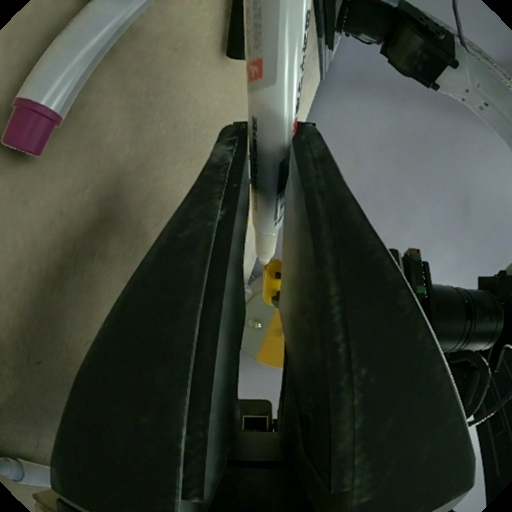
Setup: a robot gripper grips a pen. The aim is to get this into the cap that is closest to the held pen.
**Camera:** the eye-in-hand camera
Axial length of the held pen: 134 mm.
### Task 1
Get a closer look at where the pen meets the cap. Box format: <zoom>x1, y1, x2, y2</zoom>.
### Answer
<zoom>200, 200, 300, 300</zoom>
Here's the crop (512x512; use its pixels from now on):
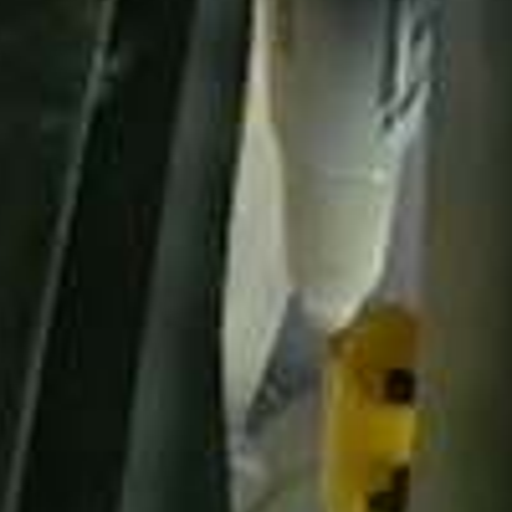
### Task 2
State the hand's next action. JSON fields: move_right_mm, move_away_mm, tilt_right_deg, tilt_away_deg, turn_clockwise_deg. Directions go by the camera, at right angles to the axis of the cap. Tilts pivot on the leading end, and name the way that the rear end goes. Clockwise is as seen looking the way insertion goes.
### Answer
{"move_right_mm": 6.3, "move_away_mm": -1.4, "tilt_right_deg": 0, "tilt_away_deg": 0, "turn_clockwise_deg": 0}
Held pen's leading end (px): [328, 331]
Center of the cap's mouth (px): [396, 356]
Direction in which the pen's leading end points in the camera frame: [0.00, 0.46, 0.89]
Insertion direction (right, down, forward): [0.01, 0.45, 0.89]
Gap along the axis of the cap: 0.8 mm
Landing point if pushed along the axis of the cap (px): [328, 335]
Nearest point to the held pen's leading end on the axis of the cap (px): [397, 352]
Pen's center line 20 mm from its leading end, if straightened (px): [333, 218]
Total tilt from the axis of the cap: 0.5 degrees
